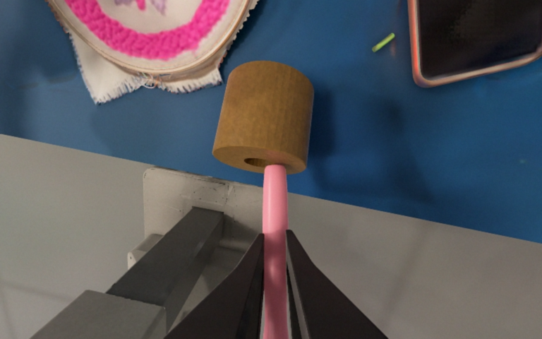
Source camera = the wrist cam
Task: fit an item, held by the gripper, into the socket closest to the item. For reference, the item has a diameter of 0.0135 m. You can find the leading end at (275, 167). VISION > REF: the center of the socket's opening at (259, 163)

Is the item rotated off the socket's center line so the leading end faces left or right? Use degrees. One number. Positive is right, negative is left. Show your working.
Leading end at (275, 167)
50 mm back along its center line: (275, 263)
If it were straight, that would be at (261, 262)
The difference has a component of 13.8 px right
At about 1.99 px/mm, that's 13.8 / 1.99 = 6.9 mm
Its back end leans asin(6.9 / 50) = 8° that way, so its leading end points left
Answer: -8
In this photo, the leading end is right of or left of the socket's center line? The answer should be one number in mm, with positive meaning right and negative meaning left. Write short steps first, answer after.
Leading end at (275, 167), socket at (259, 163)
Gap along the axis ≈ 2.7 mm
Pushed straight in, it lands at (275, 162)
Its miss has a component of 16.0 px right
Scale that way ≈ 1.74 px/mm
Offset = 16.0 / 1.74 = 9.2 mm
Answer: 9.2
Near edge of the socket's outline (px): (259, 158)
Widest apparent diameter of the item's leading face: 21 px
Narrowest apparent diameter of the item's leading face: 5 px
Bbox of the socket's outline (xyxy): [243, 158, 275, 167]
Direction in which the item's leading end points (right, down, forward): [0.00, -0.97, 0.23]
